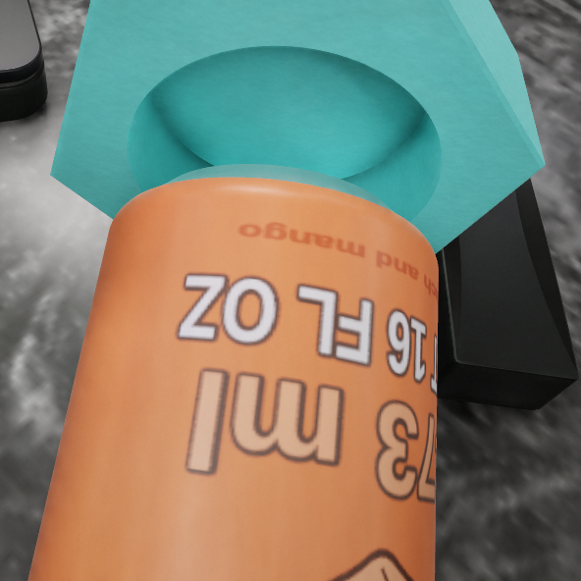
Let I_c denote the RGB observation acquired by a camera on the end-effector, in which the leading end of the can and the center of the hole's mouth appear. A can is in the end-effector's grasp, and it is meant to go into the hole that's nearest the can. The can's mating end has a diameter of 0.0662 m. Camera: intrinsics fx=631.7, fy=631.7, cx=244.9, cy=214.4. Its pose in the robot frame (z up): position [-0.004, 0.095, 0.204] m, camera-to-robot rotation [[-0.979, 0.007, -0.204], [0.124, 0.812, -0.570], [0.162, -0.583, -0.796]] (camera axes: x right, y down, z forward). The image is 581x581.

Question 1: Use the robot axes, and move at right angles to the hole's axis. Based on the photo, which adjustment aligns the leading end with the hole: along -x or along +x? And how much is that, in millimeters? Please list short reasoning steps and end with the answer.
Move right ≈ 0.3 mm, along [-0.96, 0.22, 0.15]
Move to the far side ≈ -3.5 mm, along [-0.15, 0.03, -0.99]
x: 0.3 × -0.96 + -3.5 × -0.15 = 0.2 mm
So: 0.2 mm +x
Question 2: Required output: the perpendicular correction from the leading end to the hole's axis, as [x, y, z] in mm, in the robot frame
[0.3, -0.1, 3.5]
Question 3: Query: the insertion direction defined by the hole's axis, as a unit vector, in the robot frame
[-0.22, -0.97, 0.00]
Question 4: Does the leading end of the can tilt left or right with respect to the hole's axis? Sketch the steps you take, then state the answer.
Leading end at (275, 218)
50 mm back along its center line: (244, 471)
If it were straight, that would be at (254, 461)
The difference has a component of 9.2 px left
At about 5.8 px/mm, that's 9.2 / 5.8 = 1.6 mm
Its tail end leans asin(1.6 / 50) = 2° that way, so its leading end points right
So: right
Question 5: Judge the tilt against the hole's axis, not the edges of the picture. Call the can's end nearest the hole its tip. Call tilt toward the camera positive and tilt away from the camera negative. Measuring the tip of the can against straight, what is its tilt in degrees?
+14°
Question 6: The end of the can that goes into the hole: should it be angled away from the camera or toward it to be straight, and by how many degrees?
Away from the camera, 14°
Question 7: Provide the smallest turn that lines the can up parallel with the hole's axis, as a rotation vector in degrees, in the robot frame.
[14, -3, 0]
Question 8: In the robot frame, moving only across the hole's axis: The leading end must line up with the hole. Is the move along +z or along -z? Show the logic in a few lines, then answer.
Move right ≈ 0.3 mm, along [-0.96, 0.22, 0.15]
Move to the far side ≈ -3.5 mm, along [-0.15, 0.03, -0.99]
z: 0.3 × 0.15 + -3.5 × -0.99 = 3.5 mm
So: +z
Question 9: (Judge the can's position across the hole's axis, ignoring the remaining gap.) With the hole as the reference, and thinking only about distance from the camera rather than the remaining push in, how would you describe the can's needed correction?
Closer to the camera
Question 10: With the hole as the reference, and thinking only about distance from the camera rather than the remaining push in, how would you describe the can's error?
Further from the camera than the target
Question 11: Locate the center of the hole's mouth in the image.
(280, 172)
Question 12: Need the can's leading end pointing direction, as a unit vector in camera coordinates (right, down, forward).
[0.13, -0.91, 0.39]
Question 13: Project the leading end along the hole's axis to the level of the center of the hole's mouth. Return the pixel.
(278, 182)
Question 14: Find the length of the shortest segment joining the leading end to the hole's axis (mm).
3.5
